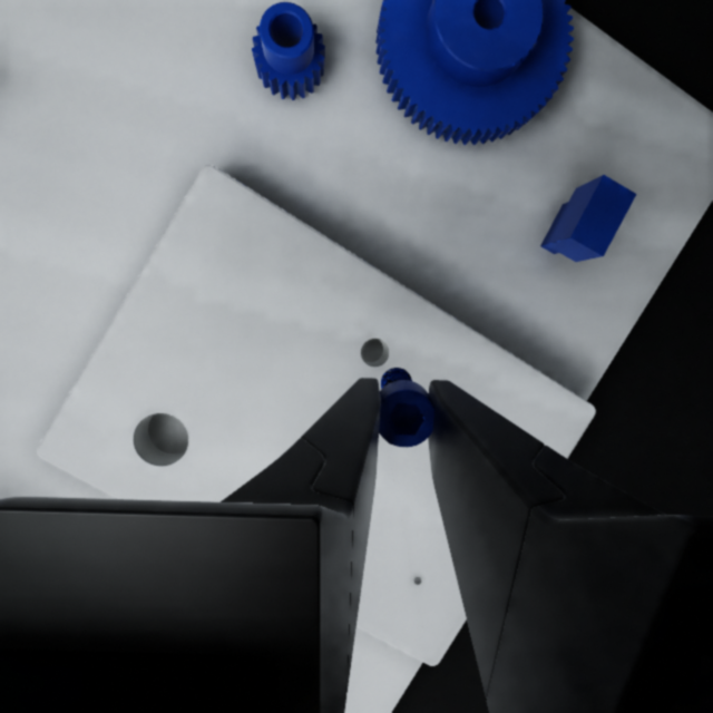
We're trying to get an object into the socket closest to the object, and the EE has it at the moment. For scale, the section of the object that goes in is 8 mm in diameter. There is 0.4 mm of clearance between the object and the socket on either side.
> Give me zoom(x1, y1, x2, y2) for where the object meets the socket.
zoom(330, 280, 450, 400)
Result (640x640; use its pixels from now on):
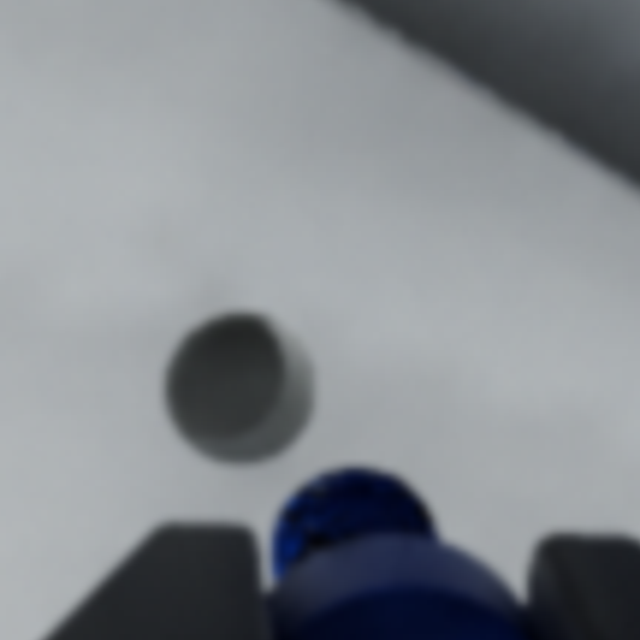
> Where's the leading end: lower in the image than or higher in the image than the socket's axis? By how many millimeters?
Lower, 5.3 mm
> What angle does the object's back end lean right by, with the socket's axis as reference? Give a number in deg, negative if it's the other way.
-5
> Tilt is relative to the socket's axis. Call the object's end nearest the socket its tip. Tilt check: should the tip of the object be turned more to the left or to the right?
left
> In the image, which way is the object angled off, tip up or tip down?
Tip up
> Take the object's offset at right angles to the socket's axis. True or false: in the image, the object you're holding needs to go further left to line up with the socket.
True
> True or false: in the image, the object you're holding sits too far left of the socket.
False
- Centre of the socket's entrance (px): [242, 387]
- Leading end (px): [352, 544]
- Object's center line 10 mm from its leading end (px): [368, 604]
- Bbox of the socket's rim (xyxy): [168, 313, 315, 462]
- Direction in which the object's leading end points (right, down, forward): [0.01, -0.22, 0.98]
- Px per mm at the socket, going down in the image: 16.5
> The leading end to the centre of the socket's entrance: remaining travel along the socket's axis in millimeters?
Unclear from nearly end-on: probably 24 to 41 mm. A look from the side would help.
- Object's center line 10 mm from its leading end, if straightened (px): [388, 574]
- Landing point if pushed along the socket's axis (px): [269, 474]
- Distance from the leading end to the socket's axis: 5.6 mm
